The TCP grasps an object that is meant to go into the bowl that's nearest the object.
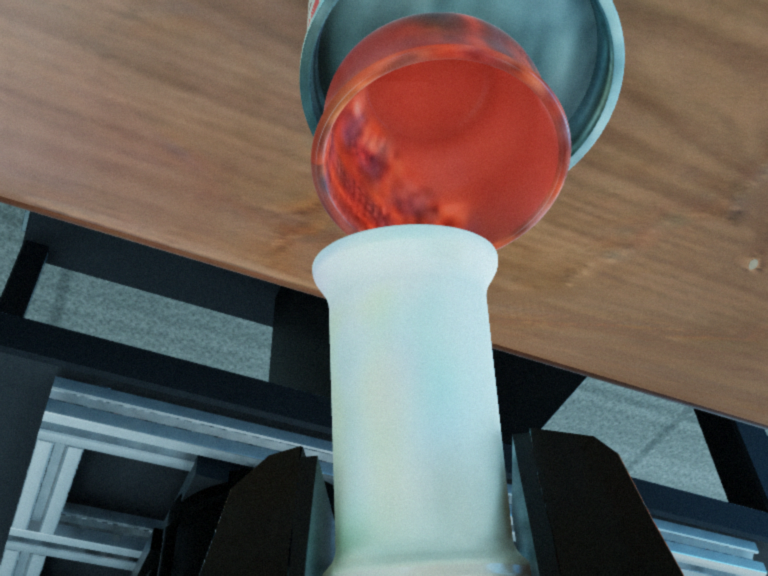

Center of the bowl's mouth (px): x=441, y=167
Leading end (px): x=404, y=263
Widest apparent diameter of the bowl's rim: 236 px
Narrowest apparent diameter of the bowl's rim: 193 px
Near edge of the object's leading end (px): x=396, y=224
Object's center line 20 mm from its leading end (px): x=413, y=385
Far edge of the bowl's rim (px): x=449, y=256
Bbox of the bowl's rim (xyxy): [324, 61, 559, 256]
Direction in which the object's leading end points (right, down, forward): [-0.05, -0.93, 0.37]
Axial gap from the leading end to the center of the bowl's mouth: 26 mm
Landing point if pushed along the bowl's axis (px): x=397, y=168
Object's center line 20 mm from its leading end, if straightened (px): x=412, y=355
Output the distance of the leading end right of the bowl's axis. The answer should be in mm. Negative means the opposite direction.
-8
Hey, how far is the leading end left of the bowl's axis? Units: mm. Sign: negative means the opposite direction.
8
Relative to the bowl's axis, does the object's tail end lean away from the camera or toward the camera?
Away
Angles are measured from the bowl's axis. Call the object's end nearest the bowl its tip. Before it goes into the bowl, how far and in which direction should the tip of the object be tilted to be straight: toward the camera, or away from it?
26° away from the camera
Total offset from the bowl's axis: 8 mm
